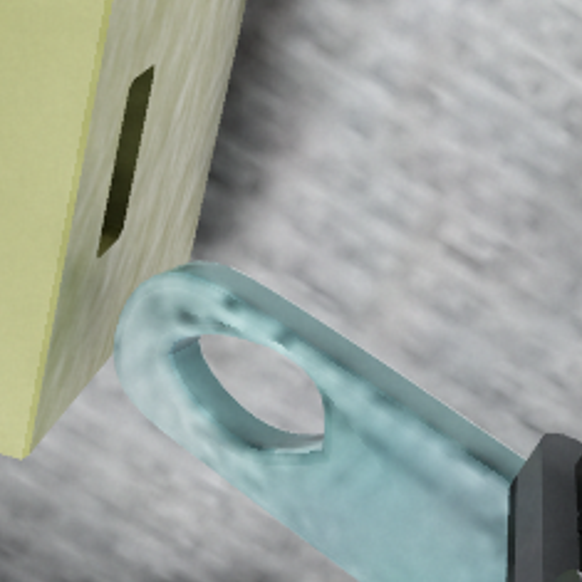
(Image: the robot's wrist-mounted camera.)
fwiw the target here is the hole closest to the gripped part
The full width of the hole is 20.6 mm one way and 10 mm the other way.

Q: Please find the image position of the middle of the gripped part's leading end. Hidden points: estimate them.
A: (137, 300)
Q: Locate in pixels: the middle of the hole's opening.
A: (125, 162)
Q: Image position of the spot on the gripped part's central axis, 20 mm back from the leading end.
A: (283, 404)
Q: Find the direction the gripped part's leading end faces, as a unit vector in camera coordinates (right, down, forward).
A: [-0.81, -0.58, 0.02]
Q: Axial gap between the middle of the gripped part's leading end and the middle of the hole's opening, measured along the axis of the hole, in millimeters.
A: 4.8 mm
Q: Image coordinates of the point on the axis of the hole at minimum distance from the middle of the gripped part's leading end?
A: (169, 175)
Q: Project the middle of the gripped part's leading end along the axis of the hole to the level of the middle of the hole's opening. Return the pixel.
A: (95, 287)
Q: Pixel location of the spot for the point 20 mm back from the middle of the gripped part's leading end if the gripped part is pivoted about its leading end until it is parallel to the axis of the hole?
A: (311, 353)
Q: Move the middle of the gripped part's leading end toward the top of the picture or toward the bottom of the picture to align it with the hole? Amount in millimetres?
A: 14.1 mm up
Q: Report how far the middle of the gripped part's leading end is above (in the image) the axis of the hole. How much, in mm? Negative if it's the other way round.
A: -14.1
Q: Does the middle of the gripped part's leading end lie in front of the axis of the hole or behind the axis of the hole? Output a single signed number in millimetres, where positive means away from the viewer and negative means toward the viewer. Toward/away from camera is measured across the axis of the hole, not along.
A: +2.6
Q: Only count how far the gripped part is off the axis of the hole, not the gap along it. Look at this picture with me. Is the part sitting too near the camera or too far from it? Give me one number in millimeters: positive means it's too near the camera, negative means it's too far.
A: -2.6 mm
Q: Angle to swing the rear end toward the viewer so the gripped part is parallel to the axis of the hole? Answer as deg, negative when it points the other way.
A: -7.1
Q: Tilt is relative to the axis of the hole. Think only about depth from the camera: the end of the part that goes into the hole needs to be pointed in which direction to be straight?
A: Toward the camera
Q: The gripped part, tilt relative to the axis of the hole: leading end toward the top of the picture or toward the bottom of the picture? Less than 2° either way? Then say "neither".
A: Up
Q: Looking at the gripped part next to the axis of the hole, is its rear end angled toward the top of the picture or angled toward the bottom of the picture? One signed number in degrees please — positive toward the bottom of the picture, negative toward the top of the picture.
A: +18.1
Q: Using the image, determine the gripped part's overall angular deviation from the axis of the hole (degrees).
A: 19.4
